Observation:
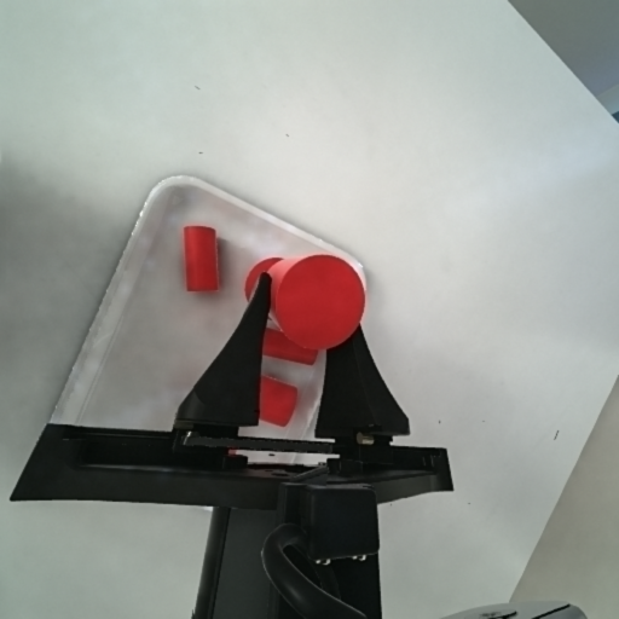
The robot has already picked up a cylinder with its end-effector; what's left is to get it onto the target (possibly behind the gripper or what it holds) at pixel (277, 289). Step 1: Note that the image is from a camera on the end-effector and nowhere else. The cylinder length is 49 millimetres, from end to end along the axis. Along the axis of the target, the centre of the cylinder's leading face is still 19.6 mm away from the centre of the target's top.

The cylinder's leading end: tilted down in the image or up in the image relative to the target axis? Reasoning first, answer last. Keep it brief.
Leading end at (295, 292)
30 mm back along its center line: (310, 298)
If it were straight, that would be at (304, 293)
The difference has a component of 5.2 px down in the image
At about 1.88 px/mm, that's 5.2 / 1.88 = 2.8 mm
Its back end leans asin(2.8 / 30) = 5° that way, so its leading end points up in the image
Final answer: Up

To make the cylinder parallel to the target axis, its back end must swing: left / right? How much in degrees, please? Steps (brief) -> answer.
Leading end at (295, 292)
30 mm back along its center line: (310, 298)
If it were straight, that would be at (304, 293)
The difference has a component of 6.2 px right
At about 1.84 px/mm, that's 6.2 / 1.84 = 3.4 mm
Its back end leans asin(3.4 / 30) = 7° that way, so its leading end points left
Final answer: 7° left

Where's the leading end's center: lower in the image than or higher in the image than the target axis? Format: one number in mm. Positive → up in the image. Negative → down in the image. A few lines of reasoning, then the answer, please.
Leading end at (295, 292), target at (277, 289)
Gap along the axis ≈ 19.6 mm
Pushed straight on, it lands at (291, 292)
Its miss has a component of 3.2 px down in the image
Scale that way ≈ 1.4 px/mm
Offset = 3.2 / 1.4 = 2.3 mm
Final answer: -2.3
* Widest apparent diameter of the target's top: 64 px
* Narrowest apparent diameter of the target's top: 62 px
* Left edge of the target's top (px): (244, 289)
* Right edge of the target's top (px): (308, 289)
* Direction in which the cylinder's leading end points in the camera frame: [-0.31, -0.16, 0.94]
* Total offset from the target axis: 10.3 mm
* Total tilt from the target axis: 8°
